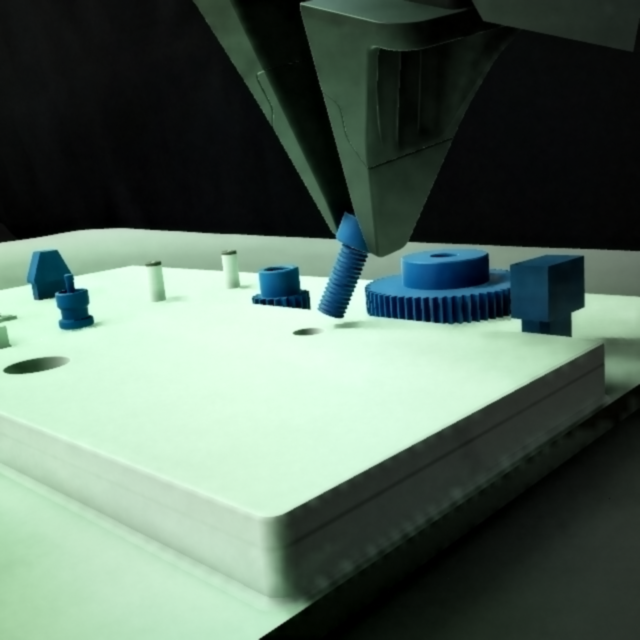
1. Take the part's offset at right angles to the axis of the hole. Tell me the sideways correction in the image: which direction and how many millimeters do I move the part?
Left, 6 mm

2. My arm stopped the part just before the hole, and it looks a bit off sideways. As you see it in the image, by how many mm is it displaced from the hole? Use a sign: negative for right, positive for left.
-6 mm

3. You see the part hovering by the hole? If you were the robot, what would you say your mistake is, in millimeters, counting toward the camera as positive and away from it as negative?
-5 mm

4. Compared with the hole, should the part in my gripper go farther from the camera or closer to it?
It should go closer to the camera.

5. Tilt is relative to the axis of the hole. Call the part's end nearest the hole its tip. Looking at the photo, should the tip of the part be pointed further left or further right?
It should be pointed further right.
